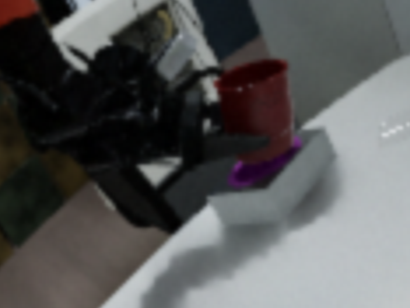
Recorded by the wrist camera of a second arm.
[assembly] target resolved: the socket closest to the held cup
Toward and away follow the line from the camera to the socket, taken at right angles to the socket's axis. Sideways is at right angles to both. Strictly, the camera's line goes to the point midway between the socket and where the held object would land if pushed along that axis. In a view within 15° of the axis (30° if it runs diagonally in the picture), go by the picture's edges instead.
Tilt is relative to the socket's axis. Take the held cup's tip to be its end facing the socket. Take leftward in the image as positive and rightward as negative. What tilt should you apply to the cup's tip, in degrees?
-13°
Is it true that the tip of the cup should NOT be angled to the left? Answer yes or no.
yes
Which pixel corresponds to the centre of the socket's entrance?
[263, 160]
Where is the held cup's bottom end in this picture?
[264, 148]
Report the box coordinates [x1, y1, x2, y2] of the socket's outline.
[233, 140, 293, 182]
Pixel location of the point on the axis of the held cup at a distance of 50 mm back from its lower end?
[256, 106]
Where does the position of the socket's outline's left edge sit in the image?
[234, 179]
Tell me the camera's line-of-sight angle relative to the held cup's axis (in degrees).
67 degrees
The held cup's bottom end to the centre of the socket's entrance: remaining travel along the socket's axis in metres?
Can't tell exactly at this size: roughly 0.0000 to 0.0410 m. A closer look would help.
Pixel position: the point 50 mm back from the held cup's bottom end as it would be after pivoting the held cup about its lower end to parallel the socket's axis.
[246, 110]
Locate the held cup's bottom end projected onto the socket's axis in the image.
[258, 149]
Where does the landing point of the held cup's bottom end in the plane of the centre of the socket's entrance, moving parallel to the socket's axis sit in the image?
[270, 160]
